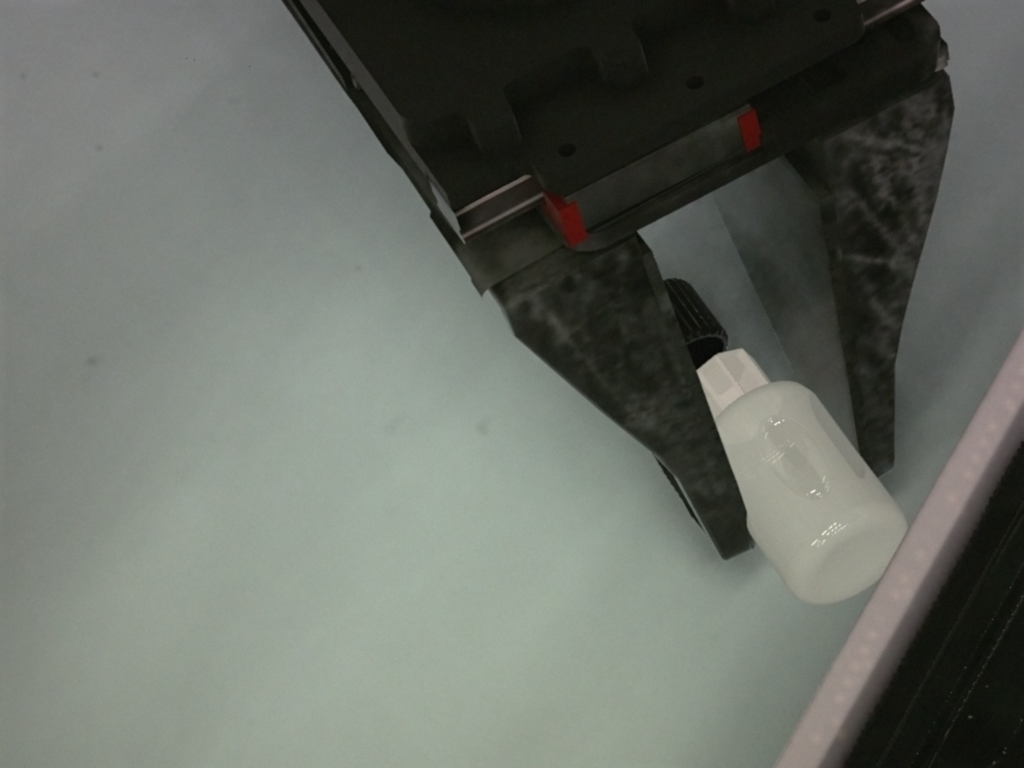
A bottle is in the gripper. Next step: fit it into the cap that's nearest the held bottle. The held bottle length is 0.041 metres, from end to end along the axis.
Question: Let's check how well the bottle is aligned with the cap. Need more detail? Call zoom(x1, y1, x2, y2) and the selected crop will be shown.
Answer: zoom(550, 220, 920, 590)
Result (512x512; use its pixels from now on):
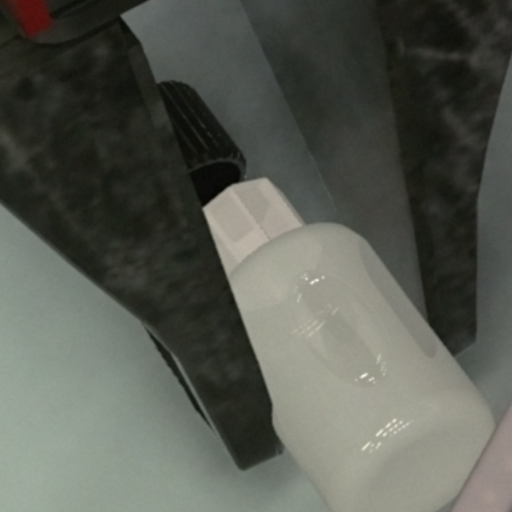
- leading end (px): (235, 217)
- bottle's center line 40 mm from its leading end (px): (417, 466)
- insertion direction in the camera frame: [-0.50, -0.75, 0.43]
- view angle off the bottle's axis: 57°
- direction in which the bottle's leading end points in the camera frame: [-0.46, -0.68, 0.57]
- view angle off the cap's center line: 66°
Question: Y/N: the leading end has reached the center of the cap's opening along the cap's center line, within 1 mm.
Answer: no
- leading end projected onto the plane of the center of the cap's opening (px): (196, 161)
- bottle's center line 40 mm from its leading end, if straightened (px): (425, 489)
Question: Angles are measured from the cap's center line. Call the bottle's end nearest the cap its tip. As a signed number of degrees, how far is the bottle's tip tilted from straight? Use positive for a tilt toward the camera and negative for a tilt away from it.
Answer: -9°
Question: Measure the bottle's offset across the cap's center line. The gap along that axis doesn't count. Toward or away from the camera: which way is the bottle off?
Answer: Toward the camera
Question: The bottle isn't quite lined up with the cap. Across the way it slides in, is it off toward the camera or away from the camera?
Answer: toward
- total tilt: 9°
